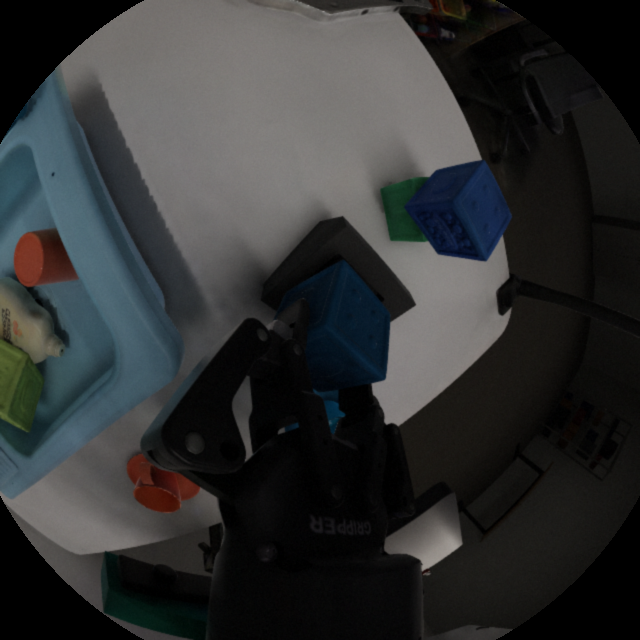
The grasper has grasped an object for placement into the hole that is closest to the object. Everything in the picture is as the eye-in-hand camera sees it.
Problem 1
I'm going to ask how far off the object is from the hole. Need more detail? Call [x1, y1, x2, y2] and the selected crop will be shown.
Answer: [260, 130, 500, 370]
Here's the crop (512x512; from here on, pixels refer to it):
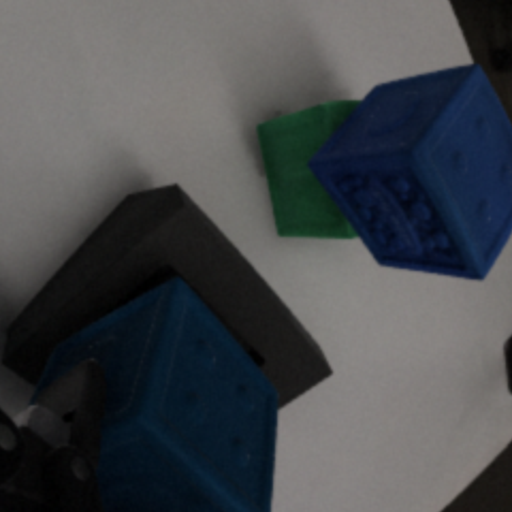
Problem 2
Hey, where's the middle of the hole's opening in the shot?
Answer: (160, 360)
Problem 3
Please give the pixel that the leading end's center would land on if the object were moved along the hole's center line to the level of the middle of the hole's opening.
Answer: (162, 344)
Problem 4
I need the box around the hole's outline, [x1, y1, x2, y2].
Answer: [48, 260, 267, 438]
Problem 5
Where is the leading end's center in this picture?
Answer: (166, 366)
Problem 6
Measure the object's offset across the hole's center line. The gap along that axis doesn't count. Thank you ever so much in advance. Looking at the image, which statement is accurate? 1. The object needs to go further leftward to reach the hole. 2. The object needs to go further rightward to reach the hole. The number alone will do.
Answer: 1
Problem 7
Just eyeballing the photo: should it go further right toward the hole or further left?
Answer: It should go further left.
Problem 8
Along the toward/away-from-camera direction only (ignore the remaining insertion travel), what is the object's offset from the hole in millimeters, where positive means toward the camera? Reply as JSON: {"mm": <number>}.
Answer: {"mm": 7.0}
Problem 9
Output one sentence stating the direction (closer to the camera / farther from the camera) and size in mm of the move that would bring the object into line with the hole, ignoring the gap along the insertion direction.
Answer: Move it 7.0 mm farther from the camera.
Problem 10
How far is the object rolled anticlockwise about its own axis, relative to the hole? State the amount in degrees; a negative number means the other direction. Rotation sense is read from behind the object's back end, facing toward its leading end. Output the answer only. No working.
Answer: -2
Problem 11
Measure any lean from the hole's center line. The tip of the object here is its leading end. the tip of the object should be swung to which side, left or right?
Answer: left
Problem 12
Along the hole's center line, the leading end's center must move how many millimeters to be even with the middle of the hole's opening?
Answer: 12.5 mm
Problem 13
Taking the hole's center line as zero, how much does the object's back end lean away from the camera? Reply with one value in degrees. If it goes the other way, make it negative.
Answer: 5
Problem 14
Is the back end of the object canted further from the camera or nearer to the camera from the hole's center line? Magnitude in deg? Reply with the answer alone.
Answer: 5° further
